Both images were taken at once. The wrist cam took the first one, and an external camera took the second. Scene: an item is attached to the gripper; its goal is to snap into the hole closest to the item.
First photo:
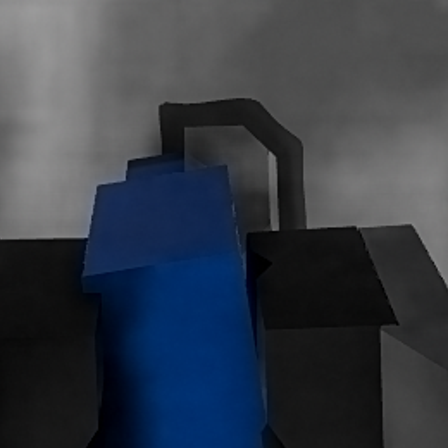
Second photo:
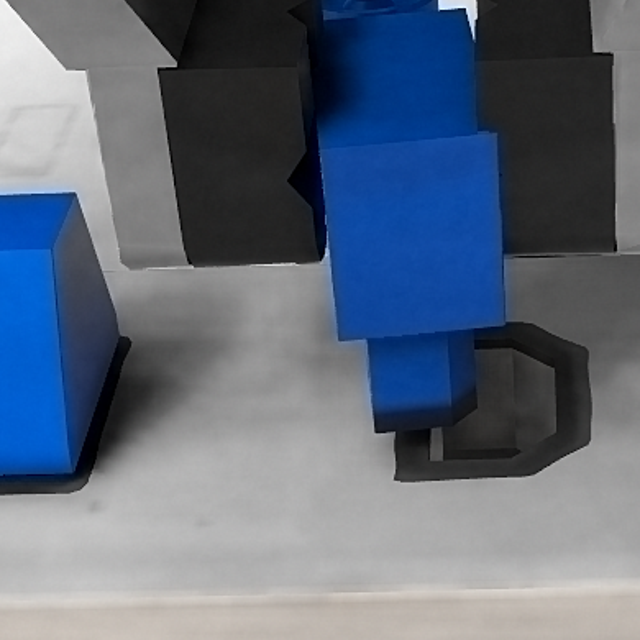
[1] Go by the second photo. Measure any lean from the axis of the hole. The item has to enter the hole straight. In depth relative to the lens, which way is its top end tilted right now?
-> Toward the lens

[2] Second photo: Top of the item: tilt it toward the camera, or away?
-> Away

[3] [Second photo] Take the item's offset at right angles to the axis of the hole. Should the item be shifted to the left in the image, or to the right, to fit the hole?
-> It should be shifted to the right.

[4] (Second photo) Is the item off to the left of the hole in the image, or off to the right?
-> It's off to the left.

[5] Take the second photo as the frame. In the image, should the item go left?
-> No
